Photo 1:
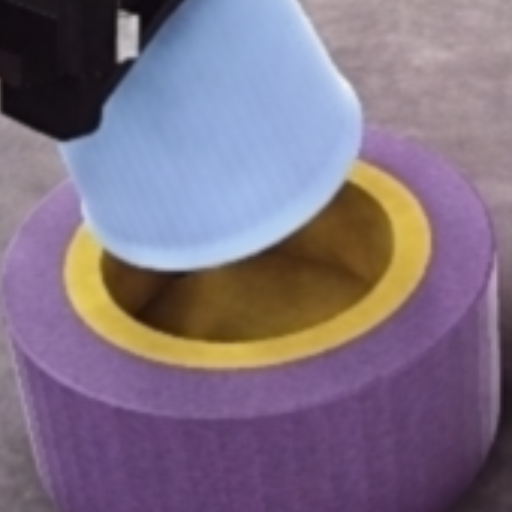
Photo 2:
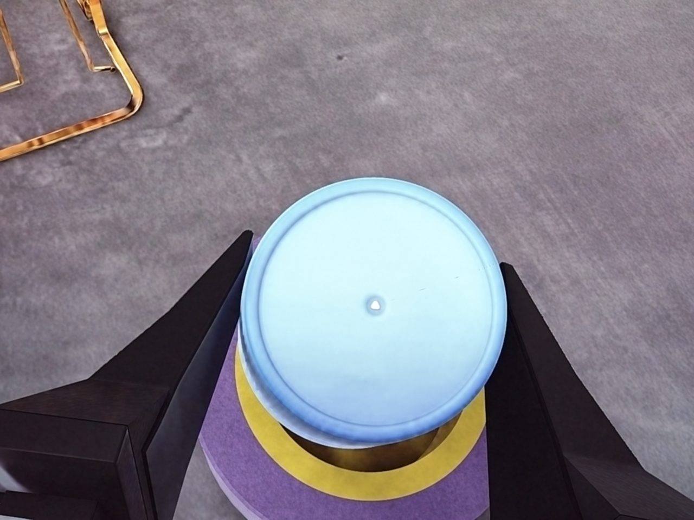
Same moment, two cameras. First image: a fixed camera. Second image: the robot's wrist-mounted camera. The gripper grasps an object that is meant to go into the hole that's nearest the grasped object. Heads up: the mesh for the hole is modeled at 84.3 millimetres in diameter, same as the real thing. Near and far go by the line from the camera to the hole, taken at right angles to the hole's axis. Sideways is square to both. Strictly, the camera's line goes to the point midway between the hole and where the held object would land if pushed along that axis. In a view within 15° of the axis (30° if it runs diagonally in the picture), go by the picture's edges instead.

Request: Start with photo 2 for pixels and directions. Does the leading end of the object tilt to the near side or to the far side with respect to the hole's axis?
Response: far side
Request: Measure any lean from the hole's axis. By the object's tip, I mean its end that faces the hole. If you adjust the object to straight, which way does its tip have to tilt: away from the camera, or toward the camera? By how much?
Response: Toward the camera, 16.7 degrees
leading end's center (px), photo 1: (221, 157)
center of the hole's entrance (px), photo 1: (247, 246)
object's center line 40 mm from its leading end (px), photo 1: (170, 55)
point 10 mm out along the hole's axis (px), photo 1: (244, 218)
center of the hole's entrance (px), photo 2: (367, 362)
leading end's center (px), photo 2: (352, 331)
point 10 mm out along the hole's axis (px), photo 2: (371, 355)
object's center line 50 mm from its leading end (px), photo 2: (360, 322)
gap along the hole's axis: 25.1 mm
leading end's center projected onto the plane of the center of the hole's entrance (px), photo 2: (343, 351)
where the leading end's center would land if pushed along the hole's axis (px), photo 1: (230, 229)
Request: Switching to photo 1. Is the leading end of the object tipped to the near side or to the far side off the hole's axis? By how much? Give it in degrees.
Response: far side, 8.8°
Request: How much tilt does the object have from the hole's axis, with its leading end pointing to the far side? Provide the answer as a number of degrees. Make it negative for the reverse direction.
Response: +8.8
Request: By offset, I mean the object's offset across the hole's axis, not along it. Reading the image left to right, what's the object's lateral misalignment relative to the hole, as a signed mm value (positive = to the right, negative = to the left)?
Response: -4.3 mm
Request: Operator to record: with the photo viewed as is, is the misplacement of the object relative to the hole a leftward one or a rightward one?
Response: Leftward
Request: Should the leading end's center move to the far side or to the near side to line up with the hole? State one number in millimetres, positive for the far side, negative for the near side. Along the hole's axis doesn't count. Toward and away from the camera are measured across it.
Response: -9.5
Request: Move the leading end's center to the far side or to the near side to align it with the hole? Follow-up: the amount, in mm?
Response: near side, 9.5 mm
